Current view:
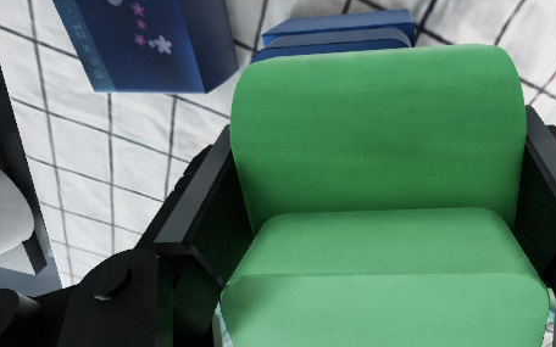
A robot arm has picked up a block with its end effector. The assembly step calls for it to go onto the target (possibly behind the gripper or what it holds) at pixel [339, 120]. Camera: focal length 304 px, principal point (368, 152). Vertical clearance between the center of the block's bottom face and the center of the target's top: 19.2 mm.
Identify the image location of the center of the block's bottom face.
(379, 145)

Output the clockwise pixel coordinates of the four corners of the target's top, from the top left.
(244, 48), (415, 36), (415, 178), (283, 182)

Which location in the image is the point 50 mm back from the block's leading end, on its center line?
(376, 239)

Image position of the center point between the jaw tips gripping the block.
(376, 144)

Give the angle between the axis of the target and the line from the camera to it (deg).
28.0°

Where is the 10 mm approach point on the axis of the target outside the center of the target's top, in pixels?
(335, 132)

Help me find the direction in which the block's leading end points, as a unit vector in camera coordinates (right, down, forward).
[0.05, -0.37, 0.93]

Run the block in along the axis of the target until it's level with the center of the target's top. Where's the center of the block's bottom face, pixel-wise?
(380, 120)

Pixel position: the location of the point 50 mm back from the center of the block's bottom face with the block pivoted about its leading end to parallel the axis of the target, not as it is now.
(373, 273)

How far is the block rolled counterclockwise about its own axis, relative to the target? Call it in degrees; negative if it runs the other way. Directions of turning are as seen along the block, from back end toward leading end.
-0.3

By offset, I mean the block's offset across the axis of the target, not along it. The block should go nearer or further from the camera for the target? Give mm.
Further, 3.3 mm.

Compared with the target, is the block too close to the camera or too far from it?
Too close

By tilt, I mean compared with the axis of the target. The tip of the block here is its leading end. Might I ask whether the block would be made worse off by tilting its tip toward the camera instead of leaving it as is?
No

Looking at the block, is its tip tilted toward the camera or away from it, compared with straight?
away
